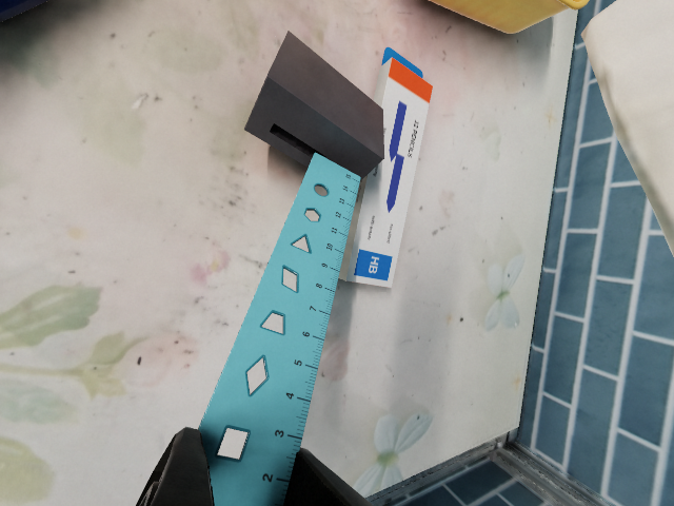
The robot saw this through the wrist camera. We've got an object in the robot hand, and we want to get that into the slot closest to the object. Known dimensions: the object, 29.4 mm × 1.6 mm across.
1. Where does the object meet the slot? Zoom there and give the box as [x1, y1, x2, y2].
[190, 20, 510, 340]
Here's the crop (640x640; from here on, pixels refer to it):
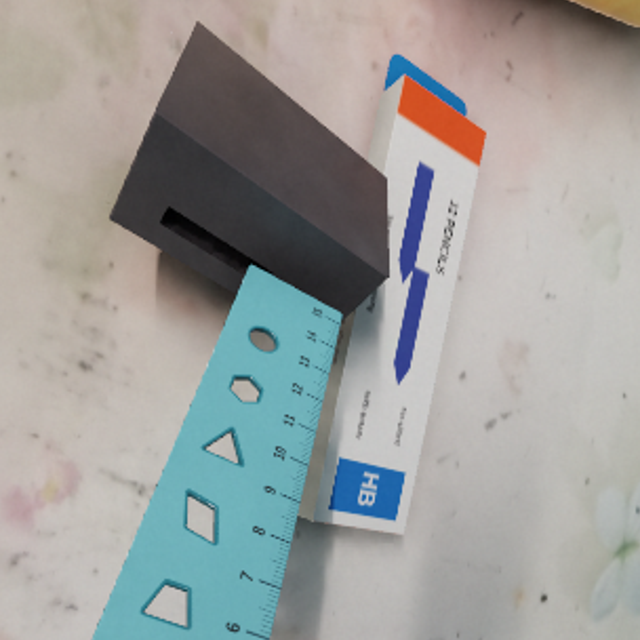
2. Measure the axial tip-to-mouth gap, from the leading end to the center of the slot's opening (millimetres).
11.0
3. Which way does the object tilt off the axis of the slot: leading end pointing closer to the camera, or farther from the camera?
farther
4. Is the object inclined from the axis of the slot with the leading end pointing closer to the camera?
no
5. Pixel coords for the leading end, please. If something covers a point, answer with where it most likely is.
(296, 291)
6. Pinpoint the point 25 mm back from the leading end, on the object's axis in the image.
(277, 350)
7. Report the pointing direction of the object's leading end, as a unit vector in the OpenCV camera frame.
[0.19, -0.80, 0.57]
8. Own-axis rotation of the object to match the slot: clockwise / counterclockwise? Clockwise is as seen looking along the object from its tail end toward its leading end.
clockwise
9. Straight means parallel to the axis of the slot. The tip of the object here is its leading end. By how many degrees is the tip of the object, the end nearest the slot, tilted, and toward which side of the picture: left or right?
7° to the right
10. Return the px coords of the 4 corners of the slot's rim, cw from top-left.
(168, 205), (273, 273), (262, 286), (159, 223)
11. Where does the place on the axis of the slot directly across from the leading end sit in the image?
(212, 273)
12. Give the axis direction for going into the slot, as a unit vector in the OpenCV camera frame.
[0.08, -0.84, 0.54]
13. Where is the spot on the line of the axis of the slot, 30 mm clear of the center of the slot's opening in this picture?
(200, 320)
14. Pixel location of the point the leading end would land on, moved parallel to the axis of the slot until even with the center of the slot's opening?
(299, 266)
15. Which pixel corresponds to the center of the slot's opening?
(218, 249)
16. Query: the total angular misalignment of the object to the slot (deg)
7
